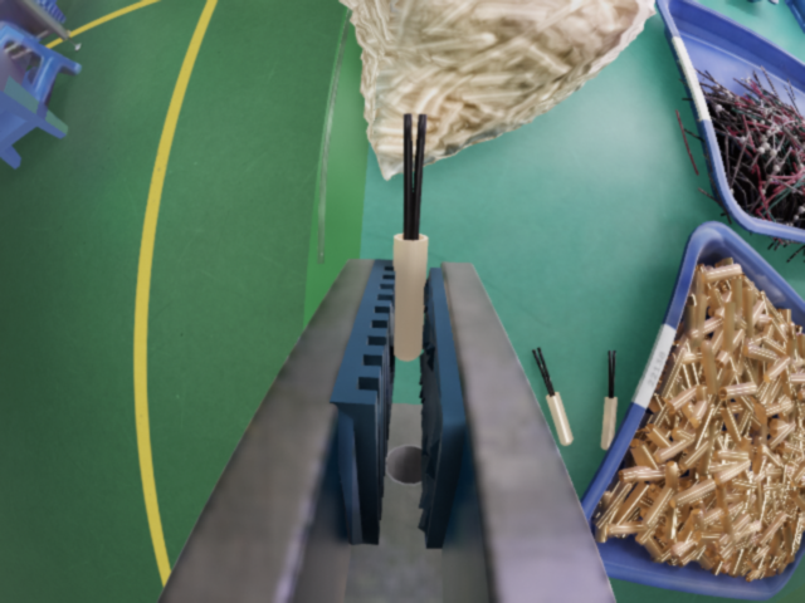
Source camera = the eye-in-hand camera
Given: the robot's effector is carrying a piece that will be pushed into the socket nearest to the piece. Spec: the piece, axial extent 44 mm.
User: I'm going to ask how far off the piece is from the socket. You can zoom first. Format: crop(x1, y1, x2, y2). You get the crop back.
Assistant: crop(250, 180, 590, 520)
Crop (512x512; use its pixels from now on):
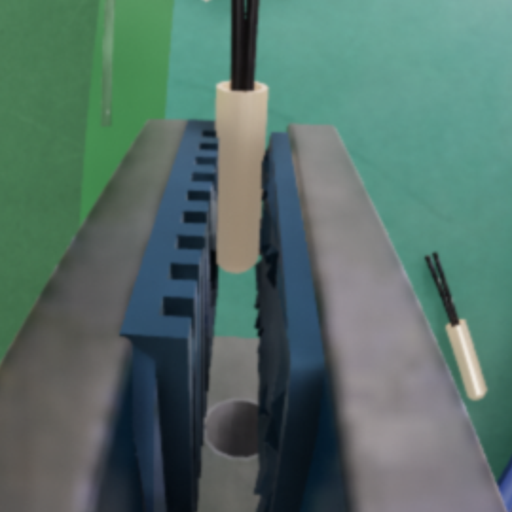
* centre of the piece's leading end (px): (235, 265)
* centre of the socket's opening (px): (240, 427)
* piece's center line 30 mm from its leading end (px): (244, 24)
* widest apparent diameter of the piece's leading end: 45 px
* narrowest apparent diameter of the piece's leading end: 23 px
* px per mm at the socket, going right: 6.3
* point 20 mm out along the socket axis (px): (248, 341)
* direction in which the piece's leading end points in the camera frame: [-0.03, 0.92, 0.39]
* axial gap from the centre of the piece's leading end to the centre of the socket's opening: 31 mm
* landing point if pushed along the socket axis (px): (226, 416)

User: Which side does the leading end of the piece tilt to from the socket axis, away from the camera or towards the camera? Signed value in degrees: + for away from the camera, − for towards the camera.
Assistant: -6

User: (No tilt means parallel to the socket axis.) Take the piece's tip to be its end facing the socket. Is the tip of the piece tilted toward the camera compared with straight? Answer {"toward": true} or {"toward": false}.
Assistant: {"toward": true}

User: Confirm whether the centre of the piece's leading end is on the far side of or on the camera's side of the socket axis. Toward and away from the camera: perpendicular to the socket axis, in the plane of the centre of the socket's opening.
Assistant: far side

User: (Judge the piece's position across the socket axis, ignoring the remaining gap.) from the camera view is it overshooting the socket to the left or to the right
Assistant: to the left

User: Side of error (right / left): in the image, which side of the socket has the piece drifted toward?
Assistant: Left
